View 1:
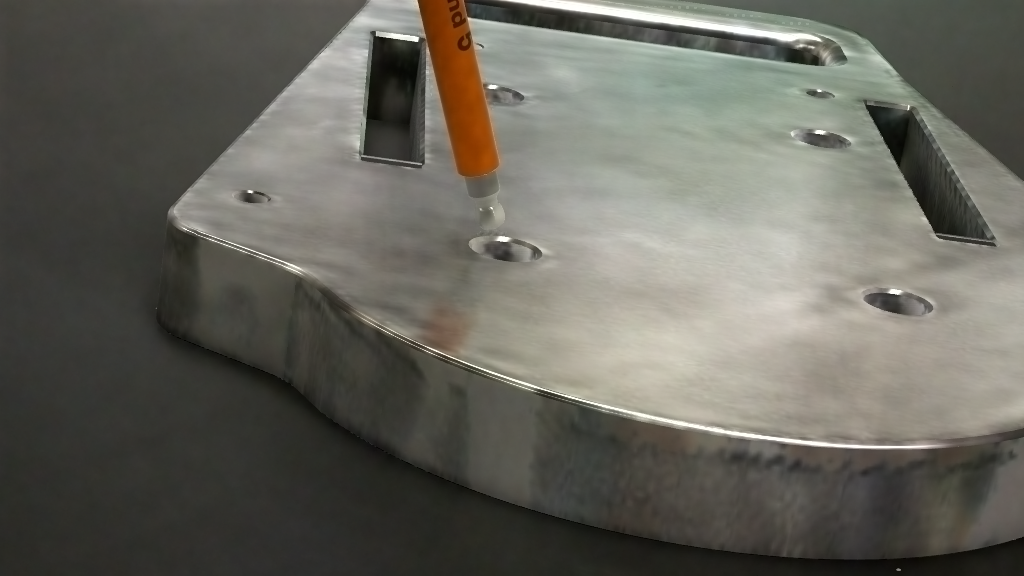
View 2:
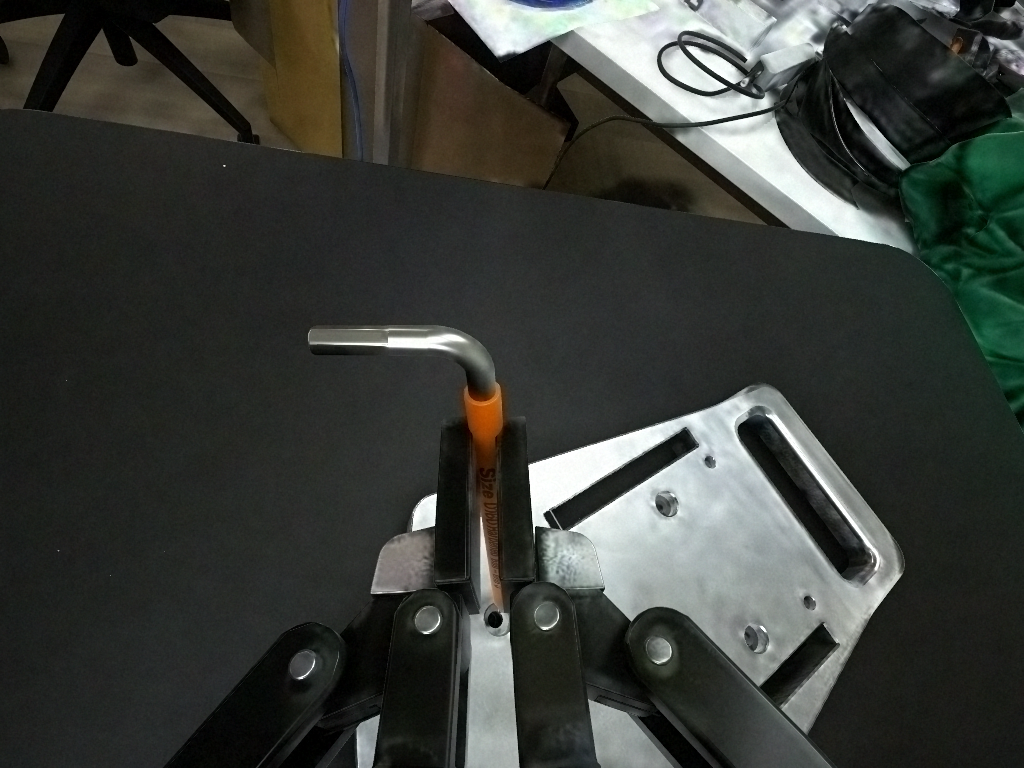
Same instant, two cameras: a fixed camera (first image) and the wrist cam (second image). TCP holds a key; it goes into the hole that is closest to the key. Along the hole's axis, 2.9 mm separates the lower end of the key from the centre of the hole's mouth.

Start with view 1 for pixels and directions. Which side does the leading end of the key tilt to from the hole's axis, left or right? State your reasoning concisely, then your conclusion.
Leading end at (491, 225)
30 mm back along its center line: (456, 70)
If it were straight, that would be at (517, 63)
The difference has a component of 58.8 px left
At about 5.79 px/mm, that's 58.8 / 5.79 = 10.2 mm
Its tail end leans asin(10.2 / 30) = 20° that way, so its leading end points right
Answer: right
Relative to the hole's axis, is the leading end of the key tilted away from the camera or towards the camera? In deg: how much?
8 degrees away
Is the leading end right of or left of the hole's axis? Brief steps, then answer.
Leading end at (491, 225), hole at (505, 248)
Gap along the axis ≈ 2.9 mm
Pushed straight in, it lands at (489, 240)
Its miss has a component of 17.1 px left
Scale that way ≈ 5.65 px/mm
Offset = 17.1 / 5.65 = 3.0 mm
Answer: left
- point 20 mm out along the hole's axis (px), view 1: (522, 141)
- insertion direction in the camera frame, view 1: [-0.15, 0.93, 0.33]
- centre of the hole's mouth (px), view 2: (499, 619)
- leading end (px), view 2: (503, 607)
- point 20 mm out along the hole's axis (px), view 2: (511, 617)
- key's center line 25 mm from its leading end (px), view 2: (501, 586)
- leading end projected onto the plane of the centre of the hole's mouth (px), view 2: (502, 608)
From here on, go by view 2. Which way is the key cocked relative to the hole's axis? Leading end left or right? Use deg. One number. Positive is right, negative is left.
16
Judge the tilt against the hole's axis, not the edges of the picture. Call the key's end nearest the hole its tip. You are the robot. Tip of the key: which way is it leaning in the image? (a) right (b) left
a
